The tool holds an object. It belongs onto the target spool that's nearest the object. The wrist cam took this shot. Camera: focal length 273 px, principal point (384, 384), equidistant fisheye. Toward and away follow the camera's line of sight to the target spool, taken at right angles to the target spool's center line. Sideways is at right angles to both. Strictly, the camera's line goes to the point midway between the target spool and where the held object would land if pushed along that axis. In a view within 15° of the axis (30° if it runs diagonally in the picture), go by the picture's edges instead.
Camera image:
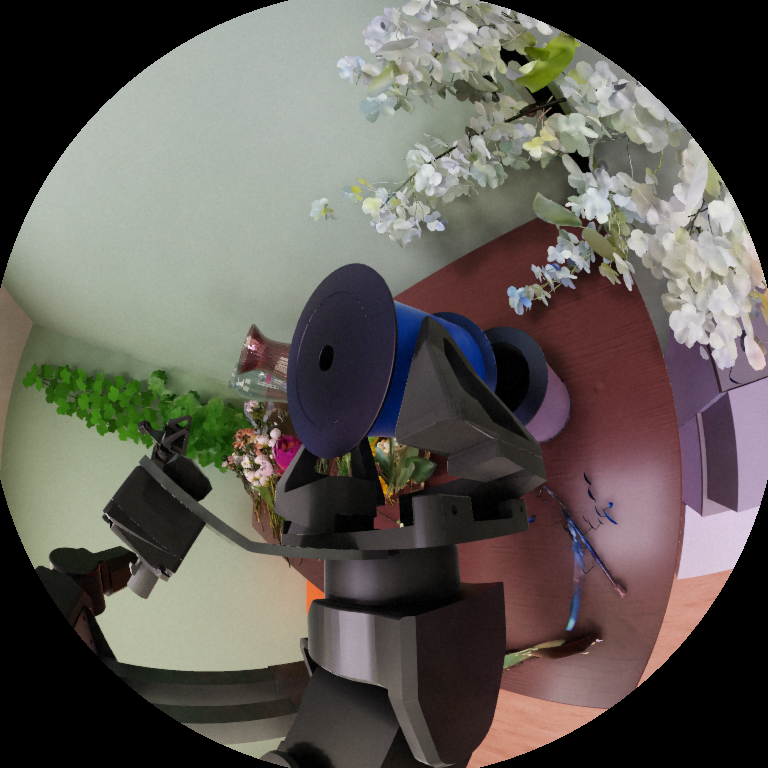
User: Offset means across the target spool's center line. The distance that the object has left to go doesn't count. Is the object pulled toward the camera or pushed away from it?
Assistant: pushed

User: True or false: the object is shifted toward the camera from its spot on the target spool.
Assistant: False

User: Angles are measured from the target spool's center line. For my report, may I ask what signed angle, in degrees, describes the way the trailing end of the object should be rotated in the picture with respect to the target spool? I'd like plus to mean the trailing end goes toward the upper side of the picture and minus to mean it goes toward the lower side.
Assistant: +6°

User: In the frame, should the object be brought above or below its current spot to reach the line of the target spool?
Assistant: Above

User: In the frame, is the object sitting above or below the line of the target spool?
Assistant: Below

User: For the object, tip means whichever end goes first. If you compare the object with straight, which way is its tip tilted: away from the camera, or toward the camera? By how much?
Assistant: Away from the camera, 7 degrees
